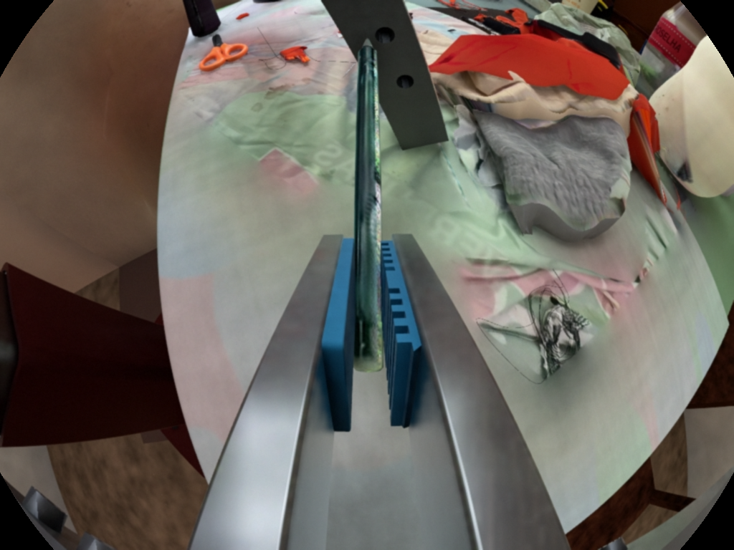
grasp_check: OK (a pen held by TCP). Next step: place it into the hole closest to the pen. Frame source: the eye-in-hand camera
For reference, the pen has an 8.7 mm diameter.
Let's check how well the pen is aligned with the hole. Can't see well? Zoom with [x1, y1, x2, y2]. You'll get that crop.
[320, 0, 420, 100]
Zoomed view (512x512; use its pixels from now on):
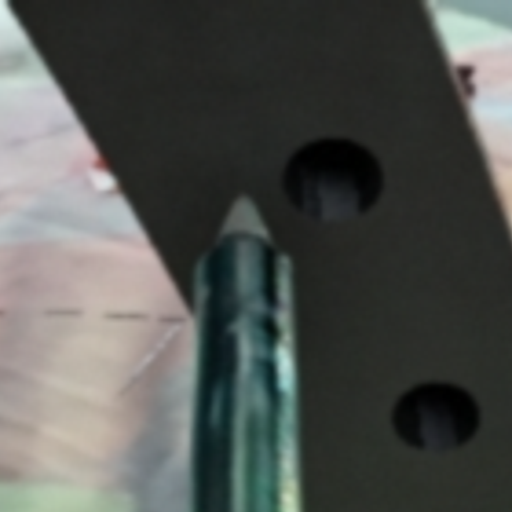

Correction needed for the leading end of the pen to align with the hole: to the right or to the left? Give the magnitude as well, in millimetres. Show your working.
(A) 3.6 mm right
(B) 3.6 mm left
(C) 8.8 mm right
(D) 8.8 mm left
Leading end at (243, 196), hole at (333, 180)
Gap along the axis ≈ 5.6 mm
Pushed straight in, it lands at (244, 175)
Its miss has a component of 88.8 px to the left
Scale that way ≈ 10.1 px/mm
Offset = 88.8 / 10.1 = 8.8 mm
Answer: C

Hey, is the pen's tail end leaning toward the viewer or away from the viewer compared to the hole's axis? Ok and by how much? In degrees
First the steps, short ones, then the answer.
Leading end at (243, 196)
30 mm back along its center line: (244, 370)
If it were straight, that would be at (240, 331)
The difference has a component of 40.4 px away from the viewer
At about 9.58 px/mm, that's 40.4 / 9.58 = 4.2 mm
Its tail end leans asin(4.2 / 30) = 8° that way, so its leading end points toward the viewer
Answer: Away, 8°
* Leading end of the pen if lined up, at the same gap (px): (335, 200)
